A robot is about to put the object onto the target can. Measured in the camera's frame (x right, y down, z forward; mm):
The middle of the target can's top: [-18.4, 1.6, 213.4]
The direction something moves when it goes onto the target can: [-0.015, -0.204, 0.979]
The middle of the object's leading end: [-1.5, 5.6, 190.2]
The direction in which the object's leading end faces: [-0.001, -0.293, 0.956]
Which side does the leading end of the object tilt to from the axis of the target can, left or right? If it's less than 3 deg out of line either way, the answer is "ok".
ok

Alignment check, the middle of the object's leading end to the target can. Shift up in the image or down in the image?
down

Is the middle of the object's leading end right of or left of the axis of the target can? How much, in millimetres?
right, 16.5 mm

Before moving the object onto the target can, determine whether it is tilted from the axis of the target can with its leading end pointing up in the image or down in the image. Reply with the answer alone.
up
